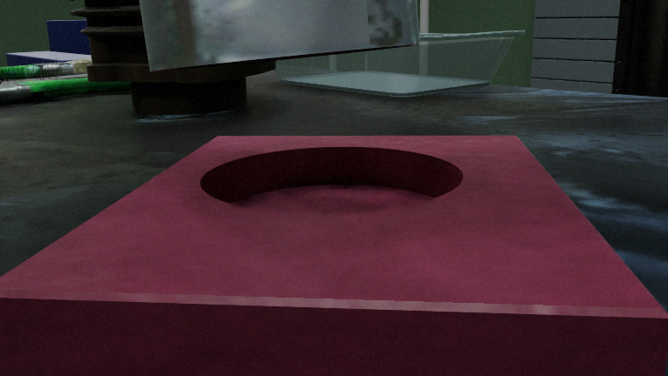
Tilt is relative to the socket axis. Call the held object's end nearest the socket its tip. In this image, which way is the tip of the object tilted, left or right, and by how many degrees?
Right, 4 degrees
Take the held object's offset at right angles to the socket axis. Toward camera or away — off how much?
1.6 mm away from the camera.
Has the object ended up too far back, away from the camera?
Yes
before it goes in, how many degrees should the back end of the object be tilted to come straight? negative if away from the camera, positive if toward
+4°
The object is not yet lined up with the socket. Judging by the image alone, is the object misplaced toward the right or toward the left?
Toward the left
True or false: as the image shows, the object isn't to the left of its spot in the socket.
False
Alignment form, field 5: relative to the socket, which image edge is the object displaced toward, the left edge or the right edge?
Left edge
